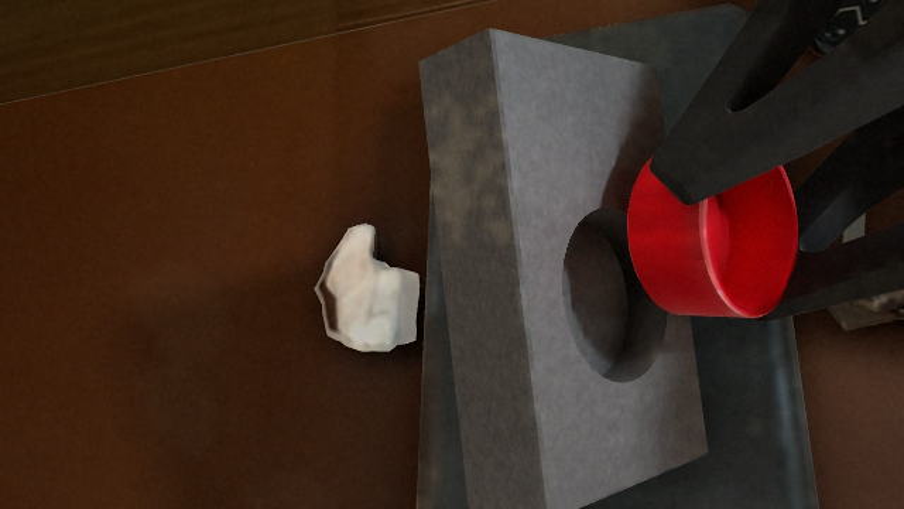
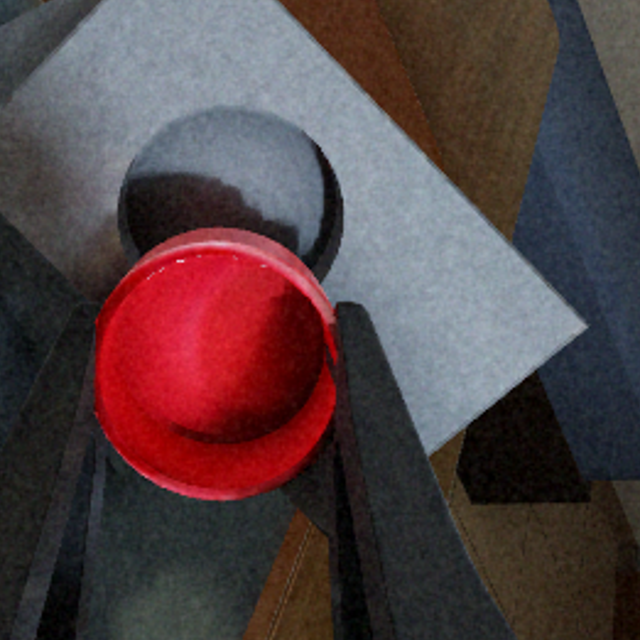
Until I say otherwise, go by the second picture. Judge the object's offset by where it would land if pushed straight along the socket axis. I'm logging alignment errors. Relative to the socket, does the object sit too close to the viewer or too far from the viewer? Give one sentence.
It sits too far from the viewer.
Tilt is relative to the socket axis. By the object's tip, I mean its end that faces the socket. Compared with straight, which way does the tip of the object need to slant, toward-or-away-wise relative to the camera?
Toward the camera
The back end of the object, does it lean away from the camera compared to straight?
No
